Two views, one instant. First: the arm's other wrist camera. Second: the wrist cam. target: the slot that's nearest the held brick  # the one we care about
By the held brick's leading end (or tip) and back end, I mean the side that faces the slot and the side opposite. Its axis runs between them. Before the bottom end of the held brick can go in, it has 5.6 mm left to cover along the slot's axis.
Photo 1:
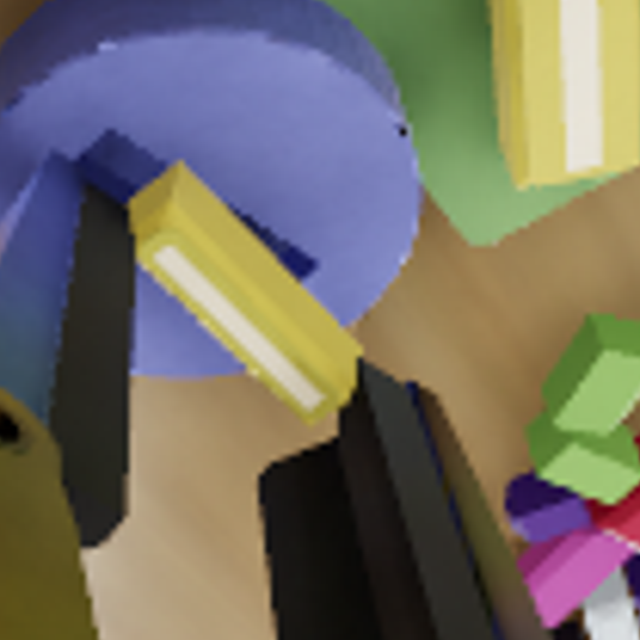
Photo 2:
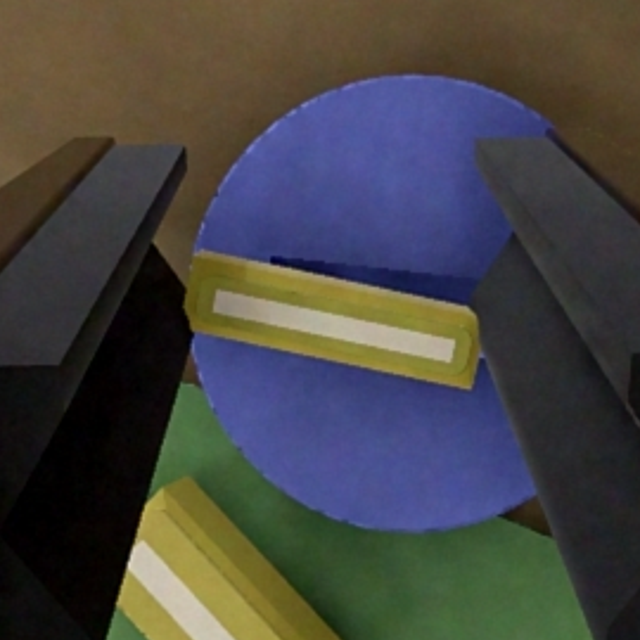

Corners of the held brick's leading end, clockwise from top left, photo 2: (201, 249), (476, 308), (460, 375), (188, 317)
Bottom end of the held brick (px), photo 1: (248, 275)
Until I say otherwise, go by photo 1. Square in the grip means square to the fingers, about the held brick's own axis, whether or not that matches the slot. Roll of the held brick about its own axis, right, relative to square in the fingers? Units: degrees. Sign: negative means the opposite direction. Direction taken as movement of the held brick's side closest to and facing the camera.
+13
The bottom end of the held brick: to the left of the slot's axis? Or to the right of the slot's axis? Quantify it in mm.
Right, 5.6 mm
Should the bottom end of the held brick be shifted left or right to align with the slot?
Left
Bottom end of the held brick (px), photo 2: (332, 313)
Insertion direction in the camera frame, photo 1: [-0.09, -0.54, 0.83]
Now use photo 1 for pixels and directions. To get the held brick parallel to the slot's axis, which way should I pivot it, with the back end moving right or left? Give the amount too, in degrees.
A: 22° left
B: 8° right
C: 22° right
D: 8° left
B
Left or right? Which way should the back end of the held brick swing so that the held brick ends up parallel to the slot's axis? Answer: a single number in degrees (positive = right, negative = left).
+8
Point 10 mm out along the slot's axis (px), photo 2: (385, 311)
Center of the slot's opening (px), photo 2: (401, 309)
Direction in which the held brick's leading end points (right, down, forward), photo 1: [0.06, -0.35, 0.93]
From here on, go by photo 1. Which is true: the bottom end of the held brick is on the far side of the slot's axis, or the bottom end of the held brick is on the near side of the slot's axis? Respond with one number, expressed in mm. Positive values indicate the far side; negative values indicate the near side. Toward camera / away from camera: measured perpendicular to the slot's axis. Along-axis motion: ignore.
+4.2
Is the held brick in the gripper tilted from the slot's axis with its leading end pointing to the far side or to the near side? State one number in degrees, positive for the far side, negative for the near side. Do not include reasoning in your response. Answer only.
+13
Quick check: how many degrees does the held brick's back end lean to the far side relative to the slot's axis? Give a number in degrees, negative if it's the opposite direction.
-13
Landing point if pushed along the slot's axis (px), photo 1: (244, 244)
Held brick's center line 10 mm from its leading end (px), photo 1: (242, 321)
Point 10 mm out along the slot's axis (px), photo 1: (199, 279)
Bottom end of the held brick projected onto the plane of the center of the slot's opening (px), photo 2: (343, 311)
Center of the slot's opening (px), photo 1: (194, 221)
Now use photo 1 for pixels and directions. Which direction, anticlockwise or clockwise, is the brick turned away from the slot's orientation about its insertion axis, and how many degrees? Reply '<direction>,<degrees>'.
clockwise,6
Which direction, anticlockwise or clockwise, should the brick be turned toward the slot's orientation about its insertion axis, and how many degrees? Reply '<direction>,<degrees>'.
anticlockwise,6
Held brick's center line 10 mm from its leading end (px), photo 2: (334, 324)
